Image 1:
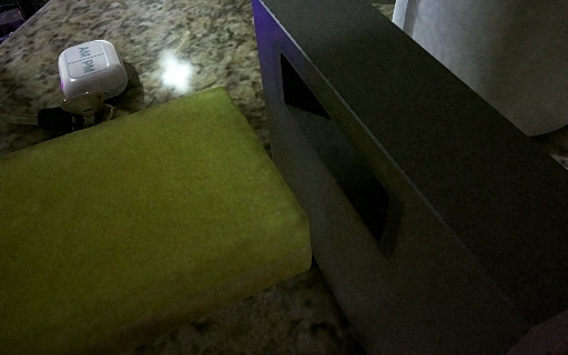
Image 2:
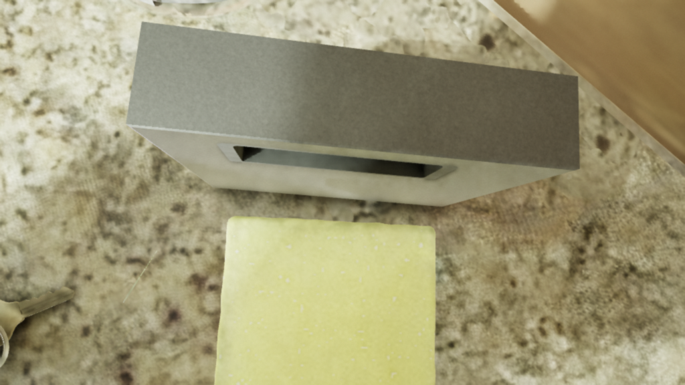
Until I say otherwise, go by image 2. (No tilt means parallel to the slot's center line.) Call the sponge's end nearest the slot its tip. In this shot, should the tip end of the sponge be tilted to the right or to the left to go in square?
It should be tilted to the right.

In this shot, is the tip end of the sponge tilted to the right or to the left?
It's tilted to the left.

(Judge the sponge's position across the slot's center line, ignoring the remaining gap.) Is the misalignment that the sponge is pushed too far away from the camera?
Yes

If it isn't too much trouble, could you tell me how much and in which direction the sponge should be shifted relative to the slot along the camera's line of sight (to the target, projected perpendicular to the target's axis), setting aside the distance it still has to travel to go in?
1.8 mm toward the camera

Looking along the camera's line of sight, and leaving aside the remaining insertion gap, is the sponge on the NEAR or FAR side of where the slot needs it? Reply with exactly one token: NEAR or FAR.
FAR

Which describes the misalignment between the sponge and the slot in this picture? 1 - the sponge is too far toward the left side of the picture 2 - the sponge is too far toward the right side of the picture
1

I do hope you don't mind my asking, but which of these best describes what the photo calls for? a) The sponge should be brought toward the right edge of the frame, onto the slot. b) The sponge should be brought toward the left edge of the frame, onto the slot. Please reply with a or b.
a

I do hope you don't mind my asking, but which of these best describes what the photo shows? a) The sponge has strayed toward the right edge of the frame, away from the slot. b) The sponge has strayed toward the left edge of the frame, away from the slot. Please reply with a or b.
b
